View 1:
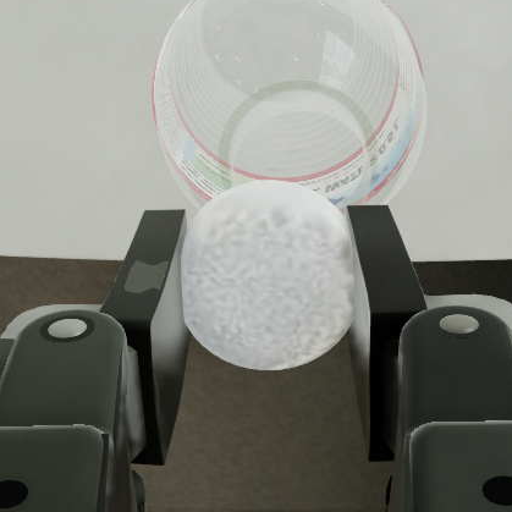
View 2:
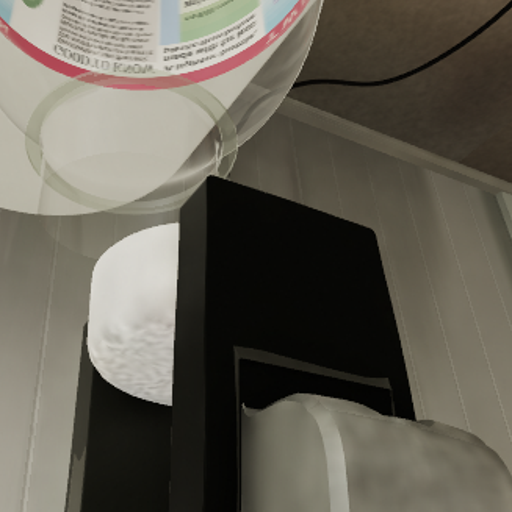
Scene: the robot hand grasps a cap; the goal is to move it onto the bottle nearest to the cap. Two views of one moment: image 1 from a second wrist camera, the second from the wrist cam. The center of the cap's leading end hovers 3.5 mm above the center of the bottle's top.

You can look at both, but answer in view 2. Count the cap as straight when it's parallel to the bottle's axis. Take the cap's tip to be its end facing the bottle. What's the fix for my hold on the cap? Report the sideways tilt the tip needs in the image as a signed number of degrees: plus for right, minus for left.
-2°
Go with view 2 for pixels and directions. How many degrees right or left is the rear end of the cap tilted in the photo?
2° left.
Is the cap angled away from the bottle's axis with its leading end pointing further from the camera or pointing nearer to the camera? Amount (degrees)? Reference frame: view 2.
0°
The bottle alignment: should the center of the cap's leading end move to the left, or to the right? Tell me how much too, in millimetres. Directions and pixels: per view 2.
9.4 mm left
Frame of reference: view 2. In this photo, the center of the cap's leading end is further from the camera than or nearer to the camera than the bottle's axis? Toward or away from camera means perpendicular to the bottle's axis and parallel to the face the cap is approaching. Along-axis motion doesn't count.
Further
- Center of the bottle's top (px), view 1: [301, 178]
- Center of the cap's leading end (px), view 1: [269, 263]
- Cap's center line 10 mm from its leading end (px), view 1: [268, 290]
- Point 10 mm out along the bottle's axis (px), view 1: [304, 201]
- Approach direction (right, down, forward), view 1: [0.06, -0.27, 0.96]
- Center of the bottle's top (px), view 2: [127, 213]
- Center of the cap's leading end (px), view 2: [201, 284]
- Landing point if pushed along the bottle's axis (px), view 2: [201, 261]
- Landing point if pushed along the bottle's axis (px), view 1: [269, 253]
